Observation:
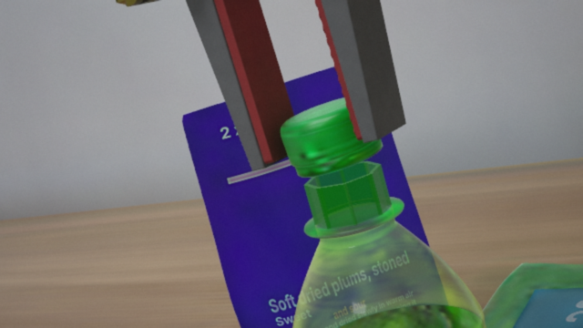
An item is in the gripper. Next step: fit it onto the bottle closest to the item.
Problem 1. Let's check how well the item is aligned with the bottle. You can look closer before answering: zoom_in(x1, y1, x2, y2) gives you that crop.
zoom_in(280, 90, 410, 220)
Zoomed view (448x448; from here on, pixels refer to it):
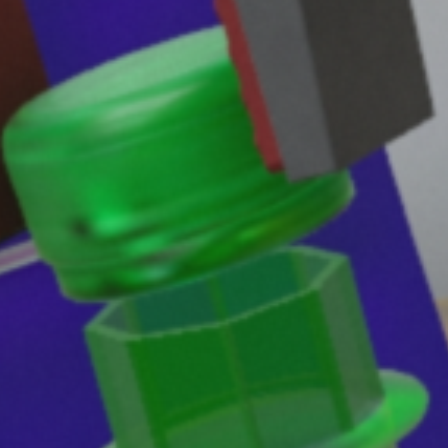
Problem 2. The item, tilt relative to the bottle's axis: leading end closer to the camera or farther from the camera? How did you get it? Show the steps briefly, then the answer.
If it were straight, the item would be seen about 77° from end-on
It's seen about 79° from end-on
Its back end leans 79 - 77 = 2° farther from the camera, so its leading end points closer to the camera
Answer: Closer
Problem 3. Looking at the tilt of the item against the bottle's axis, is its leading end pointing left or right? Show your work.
Leading end at (209, 244)
10 mm back along its center line: (173, 141)
If it were straight, that would be at (180, 139)
The difference has a component of 7.9 px left
At about 11.11 px/mm, that's 7.9 / 11.11 = 0.7 mm
Its back end leans asin(0.7 / 10) = 4° that way, so its leading end points right
Answer: Right
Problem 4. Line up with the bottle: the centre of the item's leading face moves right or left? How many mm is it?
0.6 mm left
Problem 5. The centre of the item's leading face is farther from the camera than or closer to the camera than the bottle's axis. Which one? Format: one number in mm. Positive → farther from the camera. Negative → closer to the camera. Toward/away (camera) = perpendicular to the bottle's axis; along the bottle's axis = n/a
3.5
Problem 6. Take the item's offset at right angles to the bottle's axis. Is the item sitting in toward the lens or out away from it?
out
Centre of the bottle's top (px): (215, 292)
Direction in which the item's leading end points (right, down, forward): [0.33, 0.92, 0.18]
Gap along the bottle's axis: 3.5 mm
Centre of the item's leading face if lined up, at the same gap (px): (205, 254)
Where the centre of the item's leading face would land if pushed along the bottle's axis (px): (219, 281)
